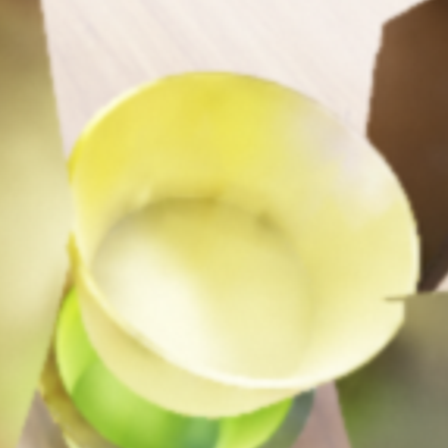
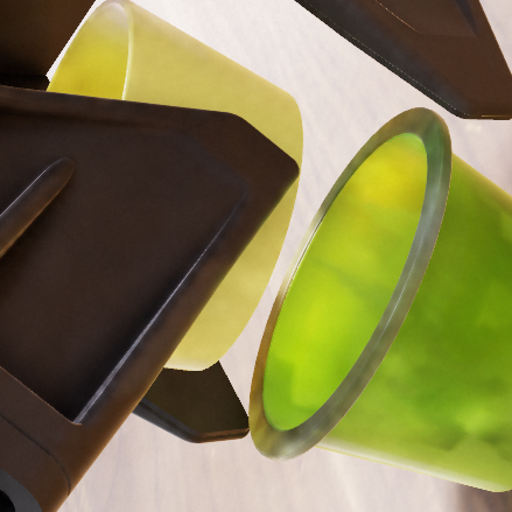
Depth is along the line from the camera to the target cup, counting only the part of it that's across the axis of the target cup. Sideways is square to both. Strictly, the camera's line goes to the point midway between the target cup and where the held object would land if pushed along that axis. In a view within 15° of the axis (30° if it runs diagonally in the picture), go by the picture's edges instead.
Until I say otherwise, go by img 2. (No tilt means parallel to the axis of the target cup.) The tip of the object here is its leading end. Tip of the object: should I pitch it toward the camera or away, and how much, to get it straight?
Toward, 3°

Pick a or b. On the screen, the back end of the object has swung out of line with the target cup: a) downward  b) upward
a
